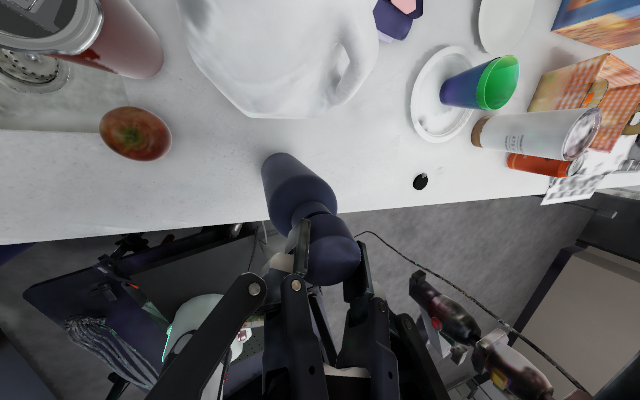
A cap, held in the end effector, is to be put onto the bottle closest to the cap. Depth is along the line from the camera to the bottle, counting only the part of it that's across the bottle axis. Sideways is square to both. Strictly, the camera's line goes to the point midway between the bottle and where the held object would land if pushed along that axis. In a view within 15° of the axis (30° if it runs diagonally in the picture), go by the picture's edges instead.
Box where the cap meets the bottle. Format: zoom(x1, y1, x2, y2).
zoom(260, 180, 360, 280)
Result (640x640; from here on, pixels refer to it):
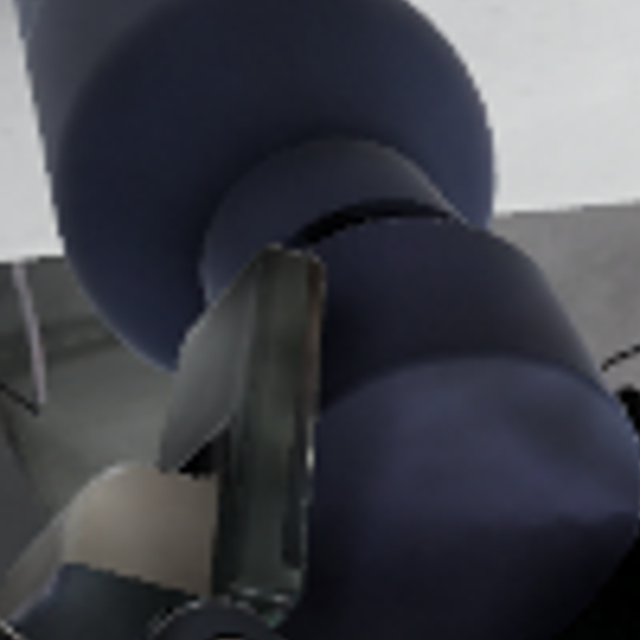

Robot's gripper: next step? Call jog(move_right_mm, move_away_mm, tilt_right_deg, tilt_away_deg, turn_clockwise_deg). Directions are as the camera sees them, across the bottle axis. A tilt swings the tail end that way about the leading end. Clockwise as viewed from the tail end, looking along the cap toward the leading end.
jog(0.0, 1.8, 9, 2, 0)

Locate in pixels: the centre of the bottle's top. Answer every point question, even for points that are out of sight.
(371, 327)

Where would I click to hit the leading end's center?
(397, 369)

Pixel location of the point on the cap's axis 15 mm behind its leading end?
(422, 450)

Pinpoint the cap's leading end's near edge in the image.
(316, 237)

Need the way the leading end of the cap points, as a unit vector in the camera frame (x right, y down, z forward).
[-0.18, -0.41, 0.90]

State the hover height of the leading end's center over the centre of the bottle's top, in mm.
12.3 mm

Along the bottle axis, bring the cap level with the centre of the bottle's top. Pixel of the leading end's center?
(365, 318)
